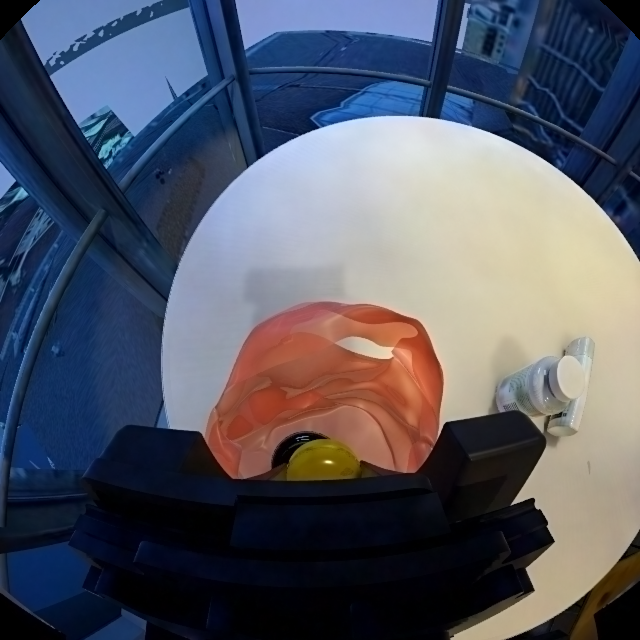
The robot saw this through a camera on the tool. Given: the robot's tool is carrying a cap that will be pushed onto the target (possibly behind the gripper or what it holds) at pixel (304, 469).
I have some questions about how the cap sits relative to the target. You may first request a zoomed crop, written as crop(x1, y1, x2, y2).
crop(240, 390, 390, 540)
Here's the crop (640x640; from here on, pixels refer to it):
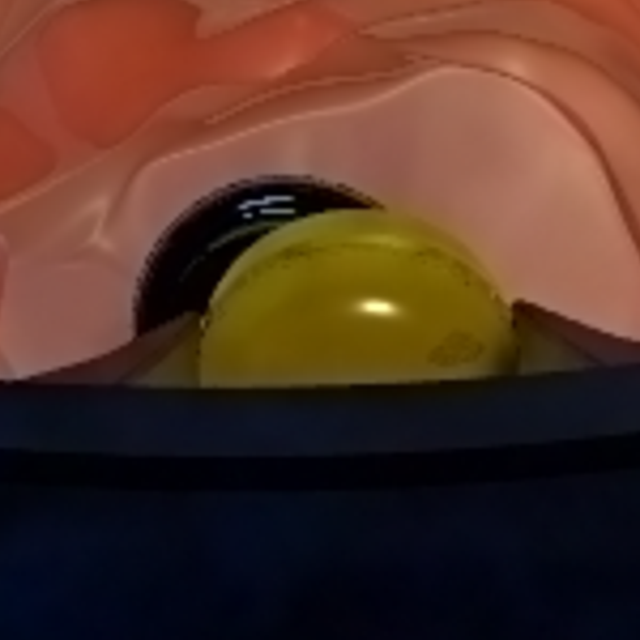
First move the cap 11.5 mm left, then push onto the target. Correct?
Not yet. Swing the cap's tail end 20 deg up in the image, pivoting on its leading end. Then make that move, and push it straight on.
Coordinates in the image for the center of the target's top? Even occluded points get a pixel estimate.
(275, 340)
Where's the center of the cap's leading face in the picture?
(358, 349)
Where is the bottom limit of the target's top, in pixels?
(275, 449)
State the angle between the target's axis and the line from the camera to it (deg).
7 deg
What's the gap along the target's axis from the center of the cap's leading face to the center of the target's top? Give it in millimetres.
Hard to tell when looking along the axis: roughly 8 to 27 mm. A side view would help.
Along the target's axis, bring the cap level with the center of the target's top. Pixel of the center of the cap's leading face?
(358, 340)
